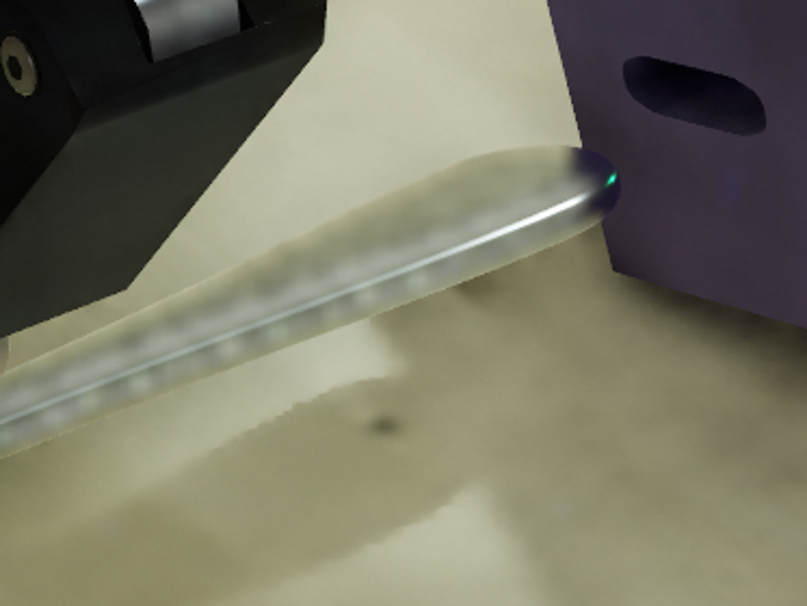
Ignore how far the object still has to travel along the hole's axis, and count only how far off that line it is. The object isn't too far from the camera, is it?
Yes, it is.
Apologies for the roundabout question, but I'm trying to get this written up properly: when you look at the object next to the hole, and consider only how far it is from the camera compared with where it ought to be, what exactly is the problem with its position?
It's too far from the camera
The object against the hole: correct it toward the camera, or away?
toward the camera
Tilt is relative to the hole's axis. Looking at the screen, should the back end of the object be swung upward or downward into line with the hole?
downward
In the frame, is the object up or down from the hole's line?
It's down from the line in the frame.
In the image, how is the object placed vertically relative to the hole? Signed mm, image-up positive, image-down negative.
-2.1 mm
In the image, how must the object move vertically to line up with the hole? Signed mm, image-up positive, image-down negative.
+2.1 mm
